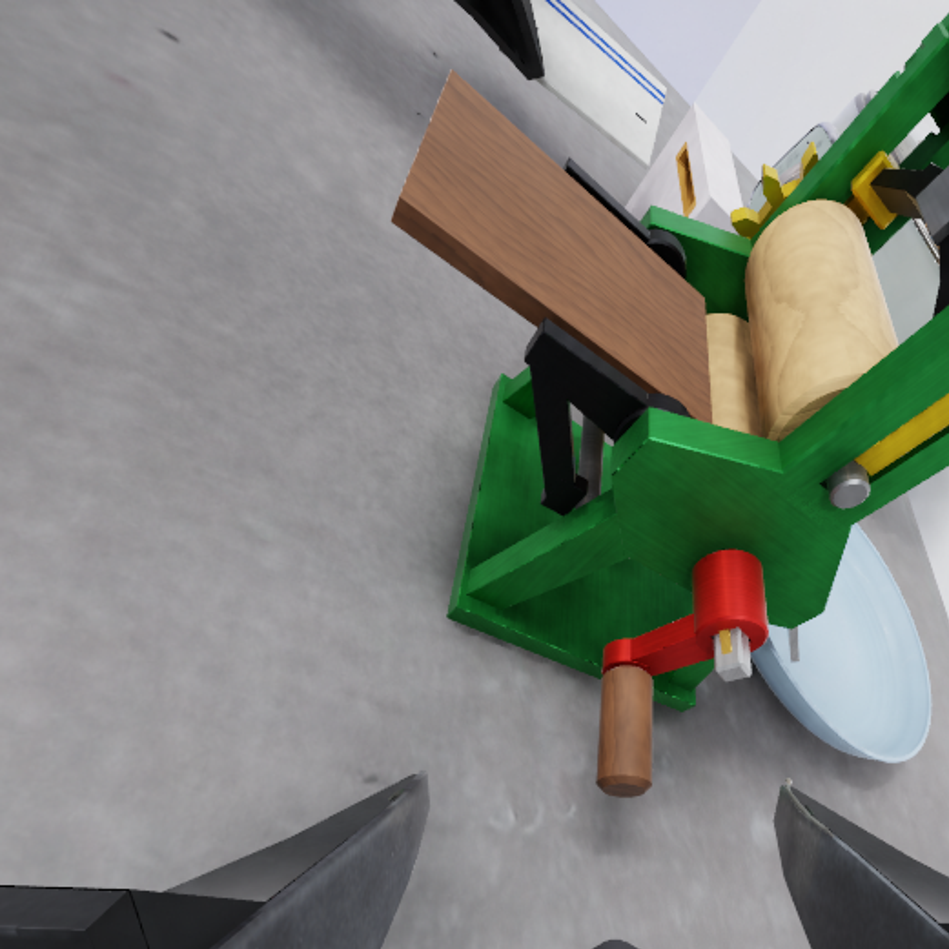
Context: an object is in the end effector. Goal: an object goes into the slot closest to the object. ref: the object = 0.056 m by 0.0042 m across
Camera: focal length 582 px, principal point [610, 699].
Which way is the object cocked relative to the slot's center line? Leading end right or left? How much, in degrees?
Right, 5°

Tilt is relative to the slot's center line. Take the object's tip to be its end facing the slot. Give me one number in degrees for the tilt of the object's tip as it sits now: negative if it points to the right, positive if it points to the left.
-5°

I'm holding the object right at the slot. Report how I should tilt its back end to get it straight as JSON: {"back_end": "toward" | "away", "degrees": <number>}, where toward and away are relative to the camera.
{"back_end": "toward", "degrees": 4}

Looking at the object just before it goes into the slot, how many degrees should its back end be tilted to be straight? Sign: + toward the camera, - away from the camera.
+4°

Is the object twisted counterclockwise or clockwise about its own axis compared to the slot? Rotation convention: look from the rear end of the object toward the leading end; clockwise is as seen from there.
Clockwise

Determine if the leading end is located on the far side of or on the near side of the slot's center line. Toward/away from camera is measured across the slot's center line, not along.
Far side
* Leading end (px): [656, 129]
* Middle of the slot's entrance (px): [685, 179]
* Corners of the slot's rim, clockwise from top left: [686, 147], [694, 200], [684, 213], [677, 160]
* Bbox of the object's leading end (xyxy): [646, 89, 667, 170]
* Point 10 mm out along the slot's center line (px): [673, 167]
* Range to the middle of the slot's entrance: 48.6 cm
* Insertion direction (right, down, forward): [0.79, 0.23, 0.56]
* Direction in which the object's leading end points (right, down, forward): [0.85, 0.24, 0.47]
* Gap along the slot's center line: 22.8 mm
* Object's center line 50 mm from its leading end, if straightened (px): [590, 60]
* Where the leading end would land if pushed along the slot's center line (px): [683, 157]
